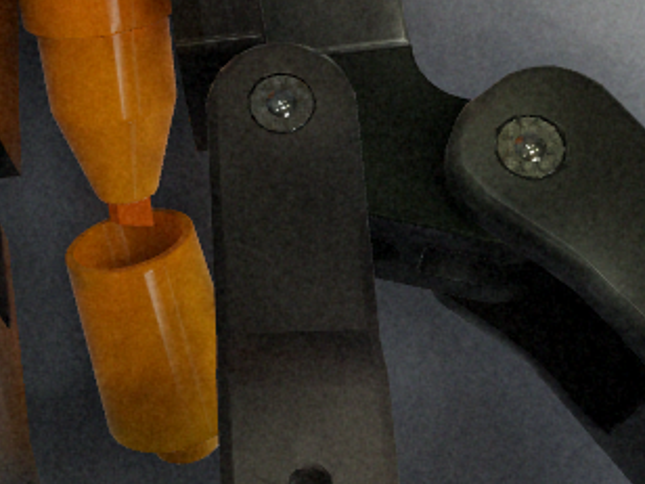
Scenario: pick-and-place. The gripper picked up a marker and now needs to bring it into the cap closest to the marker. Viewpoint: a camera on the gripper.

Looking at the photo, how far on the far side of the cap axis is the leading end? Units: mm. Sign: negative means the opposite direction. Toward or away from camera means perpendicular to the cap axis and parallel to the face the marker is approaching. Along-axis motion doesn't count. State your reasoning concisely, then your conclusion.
Leading end at [137, 229], cap at [128, 239]
Gap along the axis ≈ 4.1 mm
Pushed straight in, it lands at [146, 260]
Its miss has a component of 24.8 px towards the camera
Scale that way ≈ 3.76 px/mm
Offset = 24.8 / 3.76 = 6.6 mm
Final answer: -6.6
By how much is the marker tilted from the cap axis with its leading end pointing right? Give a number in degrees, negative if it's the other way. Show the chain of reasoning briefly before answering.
Leading end at [137, 229]
20 mm back along its center line: [112, 65]
If it were straight, that would be at [90, 69]
The difference has a component of 22.3 px right
At about 9.2 px/mm, that's 22.3 / 9.2 = 2.4 mm
Its back end leans asin(2.4 / 20) = 7° that way, so its leading end points left
Final answer: -7
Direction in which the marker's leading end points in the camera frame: [0.13, 0.92, 0.37]
